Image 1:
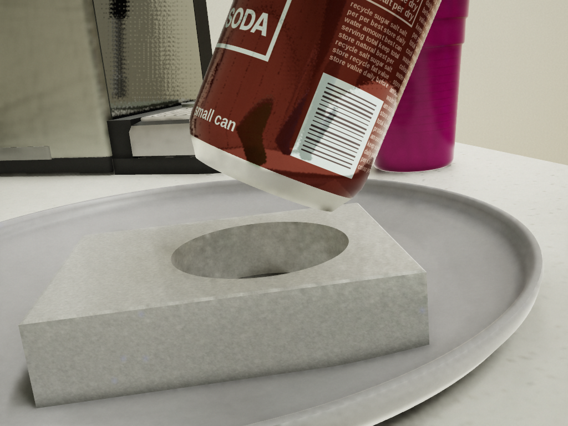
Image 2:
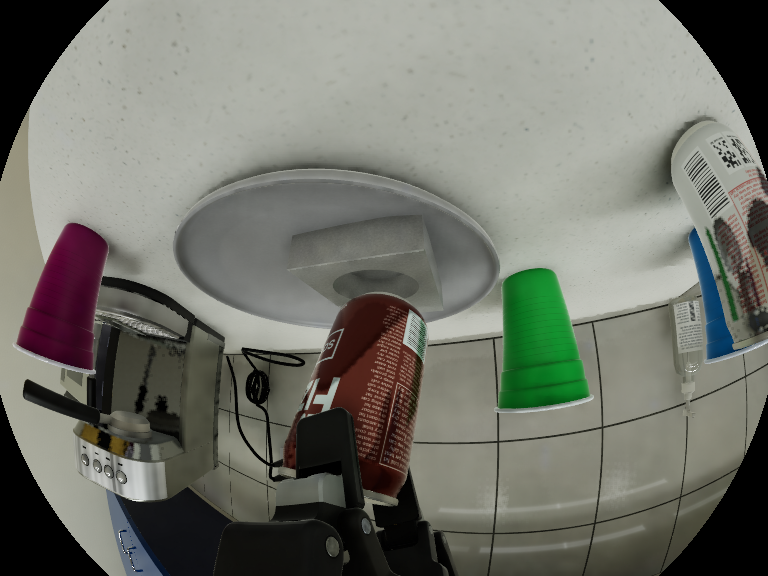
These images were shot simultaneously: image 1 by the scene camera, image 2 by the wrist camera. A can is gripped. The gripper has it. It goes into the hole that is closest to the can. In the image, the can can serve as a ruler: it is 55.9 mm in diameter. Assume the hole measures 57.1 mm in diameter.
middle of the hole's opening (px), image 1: x=259, y=246
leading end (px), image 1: x=264, y=184
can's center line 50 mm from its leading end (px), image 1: x=327, y=26
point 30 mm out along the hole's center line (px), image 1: x=250, y=154
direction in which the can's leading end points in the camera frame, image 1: [-0.37, 0.92, 0.12]
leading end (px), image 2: x=385, y=318
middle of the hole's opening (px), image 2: x=375, y=288
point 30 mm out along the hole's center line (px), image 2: x=375, y=332
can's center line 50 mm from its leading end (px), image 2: x=365, y=389
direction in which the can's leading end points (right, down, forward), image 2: [0.20, -0.66, 0.73]
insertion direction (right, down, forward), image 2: [0.00, -0.93, 0.37]
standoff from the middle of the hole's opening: 2.18 cm
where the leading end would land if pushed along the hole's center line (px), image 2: x=385, y=285
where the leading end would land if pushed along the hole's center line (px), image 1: x=271, y=252
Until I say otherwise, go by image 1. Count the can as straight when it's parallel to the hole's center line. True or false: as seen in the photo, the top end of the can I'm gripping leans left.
False
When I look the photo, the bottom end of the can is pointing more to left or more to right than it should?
left
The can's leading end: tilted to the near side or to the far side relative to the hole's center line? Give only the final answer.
near side
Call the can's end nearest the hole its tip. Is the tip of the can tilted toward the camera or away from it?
toward
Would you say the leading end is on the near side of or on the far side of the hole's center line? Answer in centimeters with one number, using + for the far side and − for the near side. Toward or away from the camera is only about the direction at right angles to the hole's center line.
-0.73
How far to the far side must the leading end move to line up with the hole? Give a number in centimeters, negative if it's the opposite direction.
0.73
